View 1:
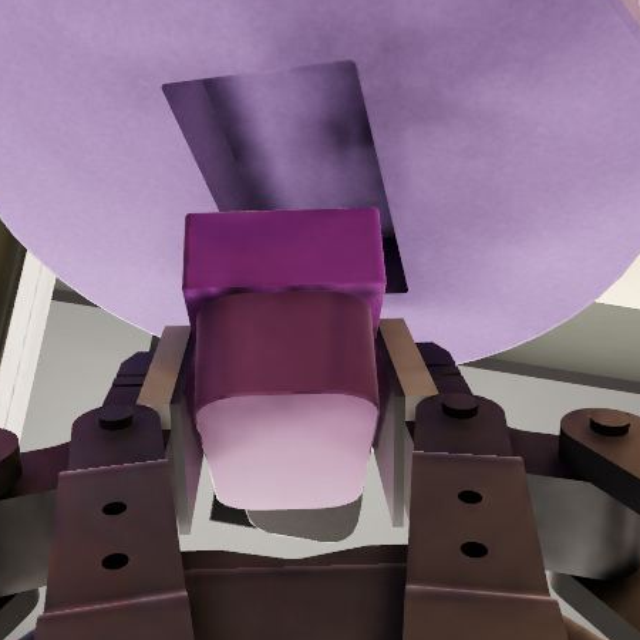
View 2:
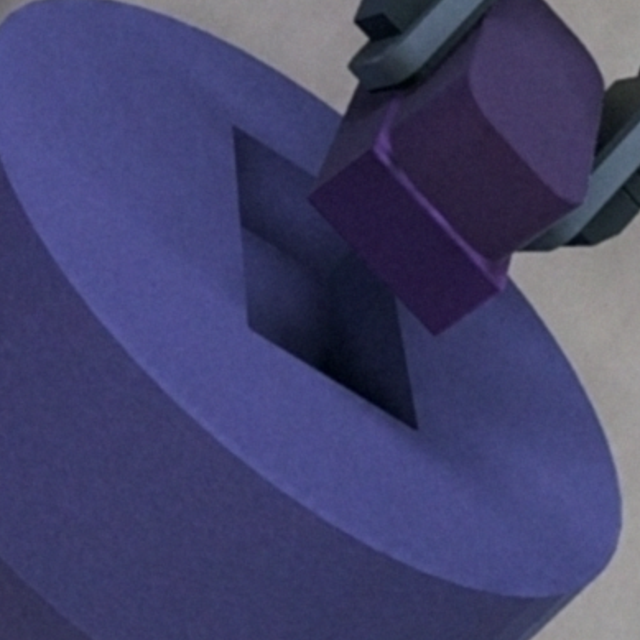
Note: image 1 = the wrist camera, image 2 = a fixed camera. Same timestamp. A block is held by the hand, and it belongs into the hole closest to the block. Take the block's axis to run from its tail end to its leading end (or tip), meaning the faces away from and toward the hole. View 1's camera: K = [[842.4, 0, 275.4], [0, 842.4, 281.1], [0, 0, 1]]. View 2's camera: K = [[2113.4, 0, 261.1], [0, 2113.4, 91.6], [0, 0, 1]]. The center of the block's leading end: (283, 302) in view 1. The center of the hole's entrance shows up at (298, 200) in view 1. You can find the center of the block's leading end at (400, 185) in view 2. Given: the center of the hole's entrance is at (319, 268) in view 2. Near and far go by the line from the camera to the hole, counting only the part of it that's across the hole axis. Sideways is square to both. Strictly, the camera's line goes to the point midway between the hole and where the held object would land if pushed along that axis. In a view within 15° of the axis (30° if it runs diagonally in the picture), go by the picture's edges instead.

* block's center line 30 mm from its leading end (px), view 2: (532, 86)
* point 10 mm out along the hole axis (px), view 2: (354, 230)
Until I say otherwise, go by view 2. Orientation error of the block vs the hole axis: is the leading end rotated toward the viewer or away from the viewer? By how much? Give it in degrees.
away, 4°
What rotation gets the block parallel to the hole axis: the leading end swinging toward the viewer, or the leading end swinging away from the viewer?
toward
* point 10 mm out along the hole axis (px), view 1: (292, 237)
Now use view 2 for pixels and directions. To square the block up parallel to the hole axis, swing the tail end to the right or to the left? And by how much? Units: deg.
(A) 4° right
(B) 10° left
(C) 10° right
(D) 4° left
B
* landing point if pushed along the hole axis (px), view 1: (298, 212)
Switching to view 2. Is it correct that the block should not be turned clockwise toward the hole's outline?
Yes
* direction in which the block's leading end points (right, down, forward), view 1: [-0.02, -0.86, 0.51]
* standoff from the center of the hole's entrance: 23.4 mm
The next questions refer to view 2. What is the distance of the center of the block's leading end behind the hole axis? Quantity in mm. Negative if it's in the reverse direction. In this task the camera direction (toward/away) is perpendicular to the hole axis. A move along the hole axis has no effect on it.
-3.7
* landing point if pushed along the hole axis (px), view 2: (316, 277)
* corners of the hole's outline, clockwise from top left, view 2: (232, 123), (380, 218), (419, 433), (246, 328)
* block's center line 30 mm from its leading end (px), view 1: (287, 450)
